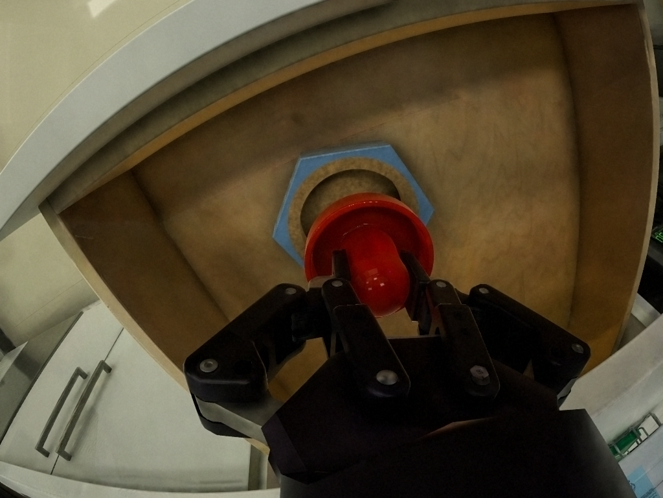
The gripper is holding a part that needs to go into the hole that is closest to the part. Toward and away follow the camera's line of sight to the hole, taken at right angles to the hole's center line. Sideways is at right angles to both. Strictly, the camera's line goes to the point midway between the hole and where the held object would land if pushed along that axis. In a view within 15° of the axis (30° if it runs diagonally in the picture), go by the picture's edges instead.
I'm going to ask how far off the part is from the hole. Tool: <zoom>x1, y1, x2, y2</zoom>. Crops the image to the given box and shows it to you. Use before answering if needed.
<zoom>230, 130, 460, 360</zoom>
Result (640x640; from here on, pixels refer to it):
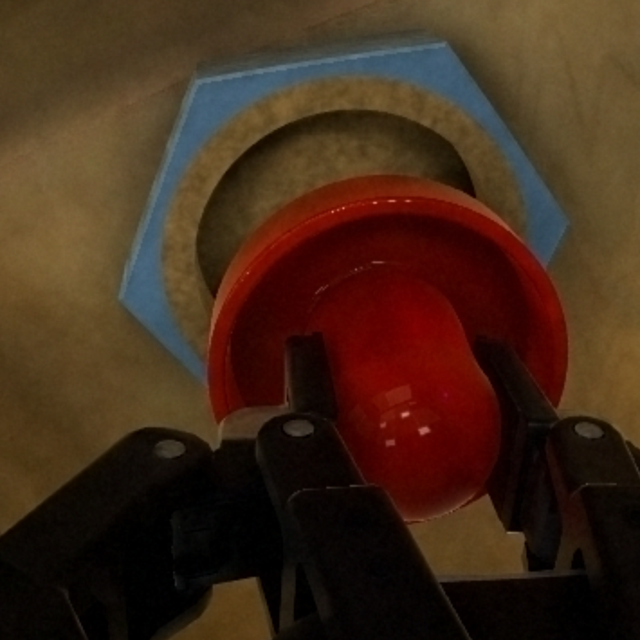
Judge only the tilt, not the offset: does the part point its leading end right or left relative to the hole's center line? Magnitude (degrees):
Right, 1°
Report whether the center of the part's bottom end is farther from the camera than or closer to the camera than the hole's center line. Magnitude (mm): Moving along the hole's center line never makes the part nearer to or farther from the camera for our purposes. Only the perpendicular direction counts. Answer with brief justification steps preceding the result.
Leading end at (380, 338), hole at (349, 260)
Gap along the axis ≈ 27.5 mm
Pushed straight in, it lands at (360, 286)
Its miss has a component of 28.2 px farther from the camera
Scale that way ≈ 3.67 px/mm
Offset = 28.2 / 3.67 = 7.7 mm
So: Farther, 7.7 mm
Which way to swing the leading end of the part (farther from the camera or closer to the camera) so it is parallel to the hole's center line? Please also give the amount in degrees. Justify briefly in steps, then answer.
If it were straight, the part would be seen about 30° from end-on
It's seen about 25° from end-on
Its tail end leans 30 - 25 = 5° closer to the camera, so its leading end points farther from the camera
So: Closer, 5°
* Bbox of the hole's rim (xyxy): [194, 109, 497, 392]
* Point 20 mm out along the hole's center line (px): (363, 295)
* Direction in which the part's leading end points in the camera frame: [-0.03, -0.39, 0.92]
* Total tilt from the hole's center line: 5°
